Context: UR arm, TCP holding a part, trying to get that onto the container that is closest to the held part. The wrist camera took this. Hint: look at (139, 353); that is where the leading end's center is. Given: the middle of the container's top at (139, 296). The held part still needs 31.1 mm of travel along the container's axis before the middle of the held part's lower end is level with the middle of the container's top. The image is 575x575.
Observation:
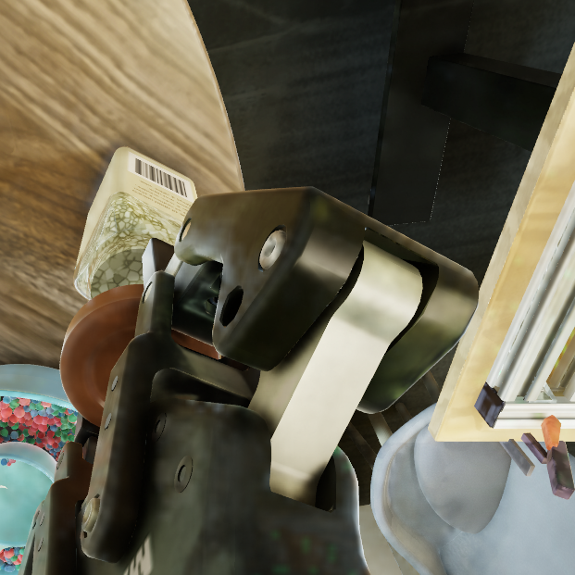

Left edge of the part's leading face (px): (62, 355)
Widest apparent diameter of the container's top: 107 px
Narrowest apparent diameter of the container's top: 95 px
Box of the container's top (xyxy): [86, 246, 192, 341]
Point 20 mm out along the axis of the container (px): (140, 327)
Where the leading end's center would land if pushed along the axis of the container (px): (139, 302)

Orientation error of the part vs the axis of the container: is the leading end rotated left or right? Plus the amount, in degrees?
1.5° left

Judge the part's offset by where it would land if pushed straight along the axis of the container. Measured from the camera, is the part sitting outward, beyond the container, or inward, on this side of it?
Outward

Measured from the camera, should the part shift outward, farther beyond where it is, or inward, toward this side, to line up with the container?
Inward

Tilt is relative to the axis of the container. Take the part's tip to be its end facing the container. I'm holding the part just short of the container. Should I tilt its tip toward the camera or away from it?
Toward the camera.

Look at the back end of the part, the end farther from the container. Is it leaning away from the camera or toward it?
Toward it
